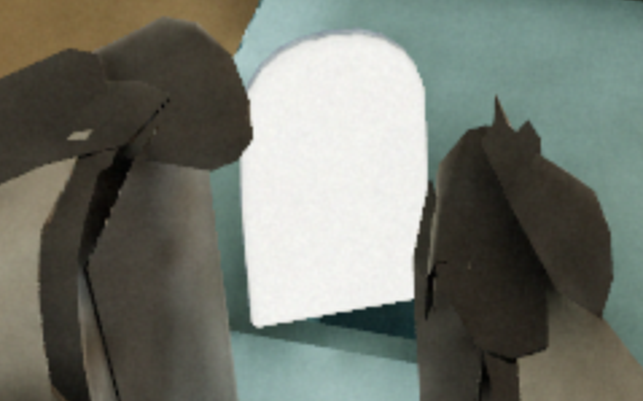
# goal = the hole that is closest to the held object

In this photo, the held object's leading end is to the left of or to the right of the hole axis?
Left
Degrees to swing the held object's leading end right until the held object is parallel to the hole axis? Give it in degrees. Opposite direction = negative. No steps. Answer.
0
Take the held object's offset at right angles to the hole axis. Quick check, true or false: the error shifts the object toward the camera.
True
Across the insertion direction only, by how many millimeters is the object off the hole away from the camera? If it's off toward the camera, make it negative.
-0.7 mm
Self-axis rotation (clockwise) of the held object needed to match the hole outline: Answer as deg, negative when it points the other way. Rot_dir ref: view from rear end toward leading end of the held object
+26
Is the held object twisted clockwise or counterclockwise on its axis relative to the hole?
Counterclockwise
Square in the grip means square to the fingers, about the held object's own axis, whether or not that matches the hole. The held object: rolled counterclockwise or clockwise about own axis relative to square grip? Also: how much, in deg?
Counterclockwise, 14°
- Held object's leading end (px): [337, 307]
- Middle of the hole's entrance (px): [413, 313]
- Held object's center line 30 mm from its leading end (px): [332, 95]
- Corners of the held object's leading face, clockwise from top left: [250, 317], [419, 286], [423, 298], [253, 329]
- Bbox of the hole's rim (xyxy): [297, 271, 527, 357]
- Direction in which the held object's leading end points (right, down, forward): [-0.03, 0.64, 0.77]
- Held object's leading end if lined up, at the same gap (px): [413, 304]
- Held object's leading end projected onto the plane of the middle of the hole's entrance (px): [338, 317]
